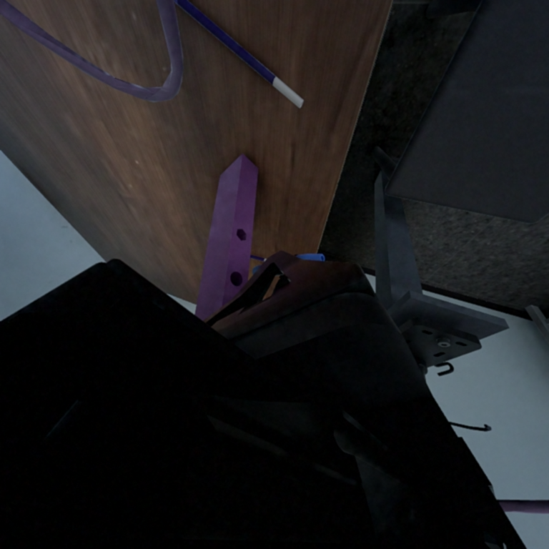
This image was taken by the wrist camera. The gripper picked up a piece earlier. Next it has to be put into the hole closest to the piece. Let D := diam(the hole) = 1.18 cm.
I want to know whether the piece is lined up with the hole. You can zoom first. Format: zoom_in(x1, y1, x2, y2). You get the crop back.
zoom_in(220, 230, 320, 330)
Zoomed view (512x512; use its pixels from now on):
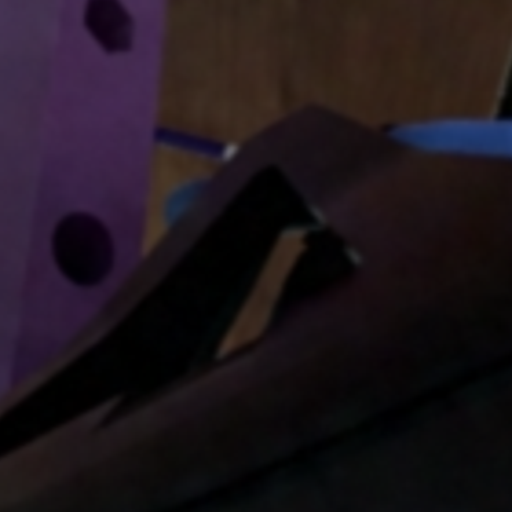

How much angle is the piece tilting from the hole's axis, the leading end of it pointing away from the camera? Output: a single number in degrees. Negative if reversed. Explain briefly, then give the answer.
Leading end at (187, 214)
50 mm back along its center line: (489, 150)
If it were straight, that would be at (506, 116)
The difference has a component of 22.7 px nearer to the camera
At about 4.15 px/mm, that's 22.7 / 4.15 = 5.5 mm
Its rear end leans asin(5.5 / 50) = 6° that way, so its leading end points further from the camera
Final answer: 6

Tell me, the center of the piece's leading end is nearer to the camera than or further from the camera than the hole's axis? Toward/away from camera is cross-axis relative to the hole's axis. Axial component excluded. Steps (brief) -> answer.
Leading end at (187, 214), hole at (84, 248)
Gap along the axis ≈ 20.0 mm
Pushed straight in, it lands at (99, 241)
Its miss has a component of 16.9 px further from the camera
Scale that way ≈ 5.12 px/mm
Offset = 16.9 / 5.12 = 3.3 mm
Final answer: Further
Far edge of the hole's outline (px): (112, 240)
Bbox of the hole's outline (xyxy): [52, 211, 114, 286]
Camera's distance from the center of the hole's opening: 14.3 cm
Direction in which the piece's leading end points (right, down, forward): [-0.69, 0.12, 0.71]
